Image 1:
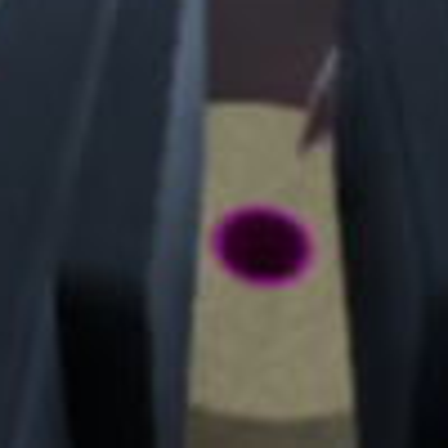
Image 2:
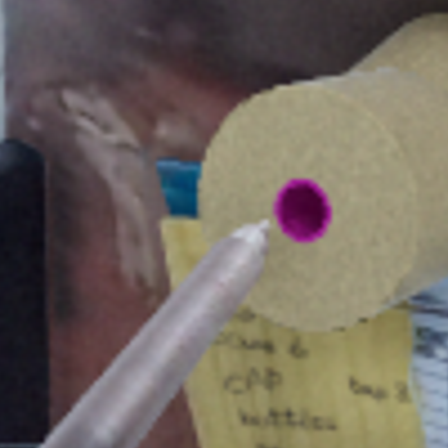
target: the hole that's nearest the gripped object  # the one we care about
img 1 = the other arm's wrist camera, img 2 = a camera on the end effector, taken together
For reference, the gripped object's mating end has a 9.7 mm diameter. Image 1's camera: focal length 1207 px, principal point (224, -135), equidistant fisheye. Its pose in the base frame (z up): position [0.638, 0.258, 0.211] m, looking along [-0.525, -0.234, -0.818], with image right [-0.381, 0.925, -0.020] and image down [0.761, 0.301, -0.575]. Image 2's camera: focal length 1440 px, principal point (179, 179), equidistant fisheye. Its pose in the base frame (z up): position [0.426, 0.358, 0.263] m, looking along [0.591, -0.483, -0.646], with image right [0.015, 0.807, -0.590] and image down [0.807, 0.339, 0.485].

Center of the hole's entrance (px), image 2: (302, 210)
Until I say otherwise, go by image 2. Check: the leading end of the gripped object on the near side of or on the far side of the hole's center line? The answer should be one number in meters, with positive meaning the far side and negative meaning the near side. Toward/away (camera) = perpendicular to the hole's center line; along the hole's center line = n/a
-0.0018
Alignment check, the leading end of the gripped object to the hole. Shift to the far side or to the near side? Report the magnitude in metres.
0.0018 m to the far side
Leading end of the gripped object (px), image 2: (267, 223)
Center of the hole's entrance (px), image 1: (262, 245)
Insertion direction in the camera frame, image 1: [-0.12, 0.82, 0.56]
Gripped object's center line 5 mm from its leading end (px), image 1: (318, 130)
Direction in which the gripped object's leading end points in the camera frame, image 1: [-0.35, 0.66, 0.66]
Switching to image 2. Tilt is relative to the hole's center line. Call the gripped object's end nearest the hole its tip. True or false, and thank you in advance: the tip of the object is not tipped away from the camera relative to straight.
False
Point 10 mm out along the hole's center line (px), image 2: (277, 219)
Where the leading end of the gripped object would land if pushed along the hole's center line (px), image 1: (276, 243)
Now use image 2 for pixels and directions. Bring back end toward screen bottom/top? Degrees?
Toward screen top, 13°
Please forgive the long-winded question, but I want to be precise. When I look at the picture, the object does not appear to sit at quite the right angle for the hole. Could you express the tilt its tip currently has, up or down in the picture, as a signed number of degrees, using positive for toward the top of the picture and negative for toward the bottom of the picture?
+13°
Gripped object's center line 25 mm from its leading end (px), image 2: (228, 271)
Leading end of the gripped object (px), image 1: (299, 153)
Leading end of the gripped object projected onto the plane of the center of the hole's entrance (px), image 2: (310, 208)
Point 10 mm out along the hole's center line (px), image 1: (275, 193)
